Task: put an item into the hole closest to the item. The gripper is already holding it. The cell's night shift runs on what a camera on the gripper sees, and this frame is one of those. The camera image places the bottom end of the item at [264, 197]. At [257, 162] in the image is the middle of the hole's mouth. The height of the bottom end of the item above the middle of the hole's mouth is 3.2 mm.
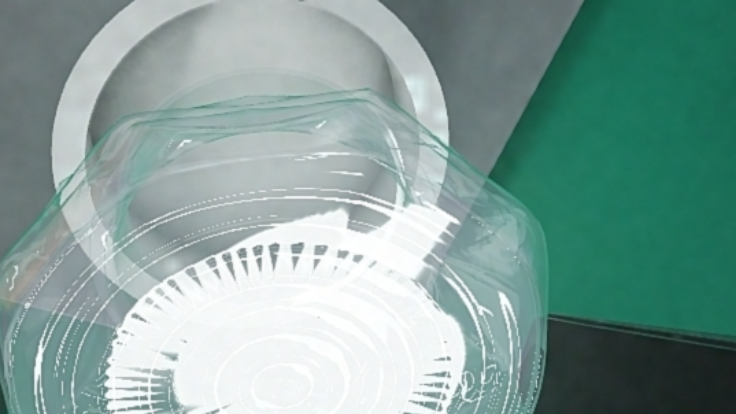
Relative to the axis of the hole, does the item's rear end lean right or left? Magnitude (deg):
4.7° left
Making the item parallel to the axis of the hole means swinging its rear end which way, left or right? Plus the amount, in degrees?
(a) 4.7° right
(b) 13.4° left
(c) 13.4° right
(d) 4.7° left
a
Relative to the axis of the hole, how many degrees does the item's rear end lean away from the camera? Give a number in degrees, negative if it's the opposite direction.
4.1
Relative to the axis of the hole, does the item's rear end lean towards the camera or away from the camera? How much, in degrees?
4.1° away
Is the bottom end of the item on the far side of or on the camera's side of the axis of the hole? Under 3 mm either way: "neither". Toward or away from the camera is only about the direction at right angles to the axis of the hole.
Far side
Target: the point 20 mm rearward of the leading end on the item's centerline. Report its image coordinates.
[272, 277]
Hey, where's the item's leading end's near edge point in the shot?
[229, 68]
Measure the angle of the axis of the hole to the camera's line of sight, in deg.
25.2
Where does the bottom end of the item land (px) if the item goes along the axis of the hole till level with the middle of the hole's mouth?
[261, 187]
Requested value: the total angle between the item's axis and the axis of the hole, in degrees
6.2
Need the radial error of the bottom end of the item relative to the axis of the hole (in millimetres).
4.1
